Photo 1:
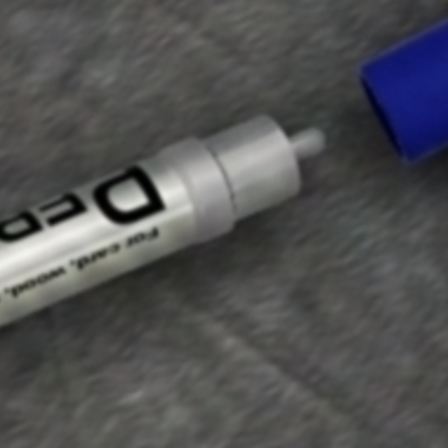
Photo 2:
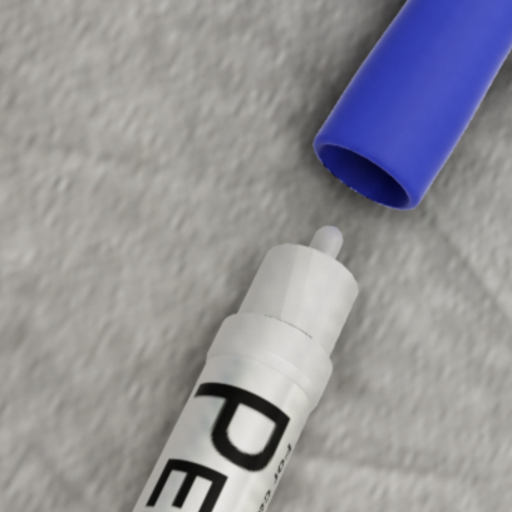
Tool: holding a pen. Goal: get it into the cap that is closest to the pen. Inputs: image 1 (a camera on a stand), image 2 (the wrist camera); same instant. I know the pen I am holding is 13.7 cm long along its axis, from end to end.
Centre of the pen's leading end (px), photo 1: (324, 136)
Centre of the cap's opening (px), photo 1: (381, 116)
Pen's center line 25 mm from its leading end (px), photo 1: (176, 198)
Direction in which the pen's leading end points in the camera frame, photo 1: [0.88, -0.36, 0.30]
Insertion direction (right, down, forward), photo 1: [0.89, -0.46, 0.03]
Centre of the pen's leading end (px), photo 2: (333, 228)
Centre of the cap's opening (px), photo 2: (363, 176)
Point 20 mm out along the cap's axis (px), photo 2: (285, 299)
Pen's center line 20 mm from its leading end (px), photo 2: (275, 352)
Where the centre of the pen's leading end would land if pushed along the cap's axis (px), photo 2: (369, 172)
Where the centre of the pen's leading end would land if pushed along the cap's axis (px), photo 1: (379, 107)

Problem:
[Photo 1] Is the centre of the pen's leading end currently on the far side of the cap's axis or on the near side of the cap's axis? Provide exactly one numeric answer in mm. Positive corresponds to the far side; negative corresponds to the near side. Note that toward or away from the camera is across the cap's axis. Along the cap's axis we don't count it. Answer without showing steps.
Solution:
-2

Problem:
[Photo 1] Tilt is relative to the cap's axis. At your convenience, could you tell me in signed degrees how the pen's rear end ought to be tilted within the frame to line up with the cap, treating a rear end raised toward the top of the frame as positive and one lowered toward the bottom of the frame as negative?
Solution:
-4°

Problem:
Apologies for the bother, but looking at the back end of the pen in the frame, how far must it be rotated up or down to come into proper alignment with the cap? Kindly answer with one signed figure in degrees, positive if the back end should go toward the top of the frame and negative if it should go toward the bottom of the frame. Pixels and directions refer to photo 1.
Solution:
-4°

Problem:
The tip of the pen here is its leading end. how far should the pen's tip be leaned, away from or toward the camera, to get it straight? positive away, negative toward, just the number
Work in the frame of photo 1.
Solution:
-16°

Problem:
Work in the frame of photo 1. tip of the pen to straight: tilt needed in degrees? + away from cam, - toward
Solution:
-16°

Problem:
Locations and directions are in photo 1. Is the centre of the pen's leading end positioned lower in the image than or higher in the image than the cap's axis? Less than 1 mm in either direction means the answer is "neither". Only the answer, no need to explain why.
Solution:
Higher

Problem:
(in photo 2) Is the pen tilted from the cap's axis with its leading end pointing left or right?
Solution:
Left

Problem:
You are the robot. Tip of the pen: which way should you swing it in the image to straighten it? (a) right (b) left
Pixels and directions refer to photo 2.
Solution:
a

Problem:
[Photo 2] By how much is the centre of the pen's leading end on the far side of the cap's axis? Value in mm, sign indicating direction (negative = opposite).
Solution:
-3
